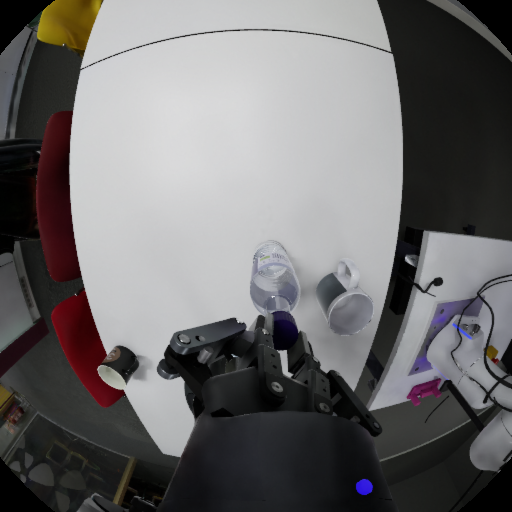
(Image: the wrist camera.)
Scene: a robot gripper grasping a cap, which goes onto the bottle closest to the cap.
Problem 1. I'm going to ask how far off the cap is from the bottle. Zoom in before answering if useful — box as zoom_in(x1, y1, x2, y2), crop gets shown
zoom_in(230, 250, 330, 350)
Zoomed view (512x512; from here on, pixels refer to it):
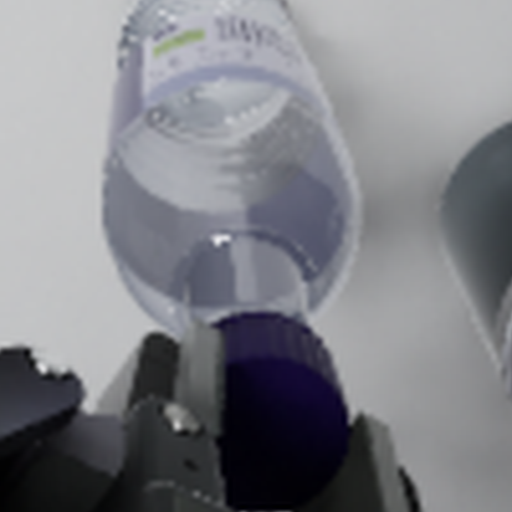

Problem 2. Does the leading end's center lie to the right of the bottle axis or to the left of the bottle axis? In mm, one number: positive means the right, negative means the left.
0

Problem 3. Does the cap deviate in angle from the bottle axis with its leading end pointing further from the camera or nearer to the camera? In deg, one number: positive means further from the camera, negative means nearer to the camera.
13

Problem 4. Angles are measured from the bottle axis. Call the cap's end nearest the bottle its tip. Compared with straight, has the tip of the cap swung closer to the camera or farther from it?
farther

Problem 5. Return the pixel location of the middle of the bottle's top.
(243, 295)

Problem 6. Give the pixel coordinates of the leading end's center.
(255, 384)

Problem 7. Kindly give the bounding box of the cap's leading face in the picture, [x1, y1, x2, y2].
[173, 308, 336, 457]

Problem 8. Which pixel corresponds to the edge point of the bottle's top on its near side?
(234, 229)

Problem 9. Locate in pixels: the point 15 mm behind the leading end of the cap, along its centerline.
(259, 416)

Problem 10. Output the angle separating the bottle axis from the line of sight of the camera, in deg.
30

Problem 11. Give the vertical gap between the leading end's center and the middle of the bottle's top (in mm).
34

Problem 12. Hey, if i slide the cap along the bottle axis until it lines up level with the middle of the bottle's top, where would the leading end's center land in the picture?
(242, 293)
